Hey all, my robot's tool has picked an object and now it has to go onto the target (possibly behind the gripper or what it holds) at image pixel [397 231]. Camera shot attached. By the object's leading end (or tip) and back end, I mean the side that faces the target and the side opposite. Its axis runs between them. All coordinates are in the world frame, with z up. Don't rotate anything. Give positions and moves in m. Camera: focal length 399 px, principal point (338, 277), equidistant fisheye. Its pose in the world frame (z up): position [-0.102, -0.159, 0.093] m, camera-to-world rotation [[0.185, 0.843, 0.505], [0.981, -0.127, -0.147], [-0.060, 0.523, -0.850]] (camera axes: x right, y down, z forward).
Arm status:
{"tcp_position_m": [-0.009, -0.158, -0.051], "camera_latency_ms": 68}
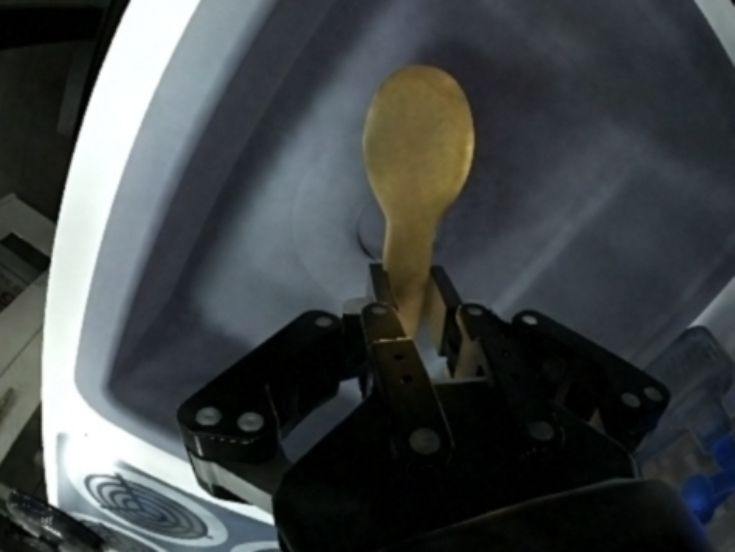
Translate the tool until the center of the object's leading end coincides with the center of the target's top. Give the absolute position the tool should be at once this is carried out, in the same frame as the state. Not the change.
[-0.016, -0.158, -0.068]
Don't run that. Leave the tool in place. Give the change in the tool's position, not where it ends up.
[0.000, 0.000, 0.000]
